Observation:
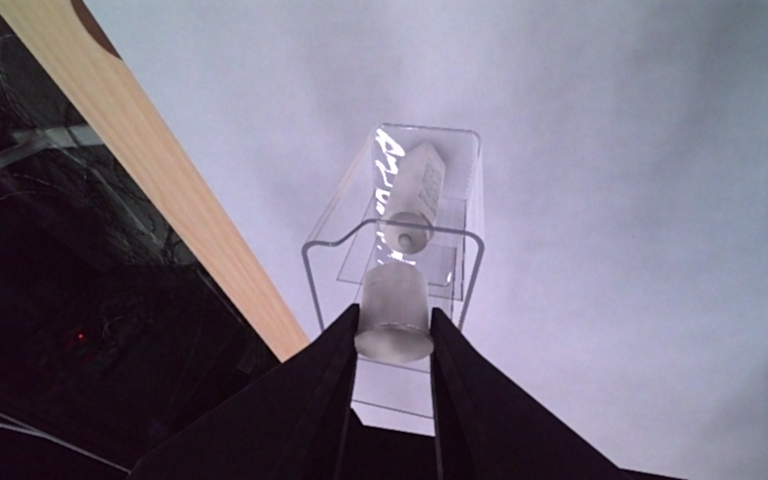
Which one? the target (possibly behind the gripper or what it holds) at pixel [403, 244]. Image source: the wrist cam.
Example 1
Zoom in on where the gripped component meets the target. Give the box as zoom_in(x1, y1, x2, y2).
zoom_in(340, 220, 510, 390)
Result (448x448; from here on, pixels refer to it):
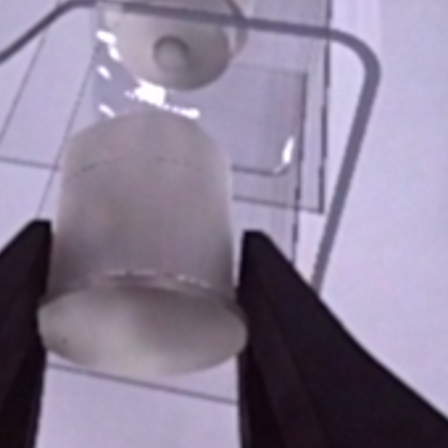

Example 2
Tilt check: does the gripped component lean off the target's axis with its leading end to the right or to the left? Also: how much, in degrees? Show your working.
Leading end at (146, 161)
20 mm back along its center line: (141, 289)
If it were straight, that would be at (117, 278)
The difference has a component of 26.2 px to the right
At about 7.79 px/mm, that's 26.2 / 7.79 = 3.4 mm
Its tail end leans asin(3.4 / 20) = 10° that way, so its leading end points to the left
Answer: Left, 10°

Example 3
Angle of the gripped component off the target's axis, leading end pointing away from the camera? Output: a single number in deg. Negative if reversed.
-4

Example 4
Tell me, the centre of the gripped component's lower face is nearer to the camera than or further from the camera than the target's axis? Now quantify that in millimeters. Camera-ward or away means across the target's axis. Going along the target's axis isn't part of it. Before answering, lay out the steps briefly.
Leading end at (146, 161), target at (167, 64)
Gap along the axis ≈ 17.6 mm
Pushed straight on, it lands at (167, 79)
Its miss has a component of 14.1 px further from the camera
Scale that way ≈ 4.52 px/mm
Offset = 14.1 / 4.52 = 3.1 mm
Answer: Further, 3.1 mm
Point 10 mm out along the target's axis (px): (155, 109)
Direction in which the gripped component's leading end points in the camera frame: [0.06, -0.74, 0.67]
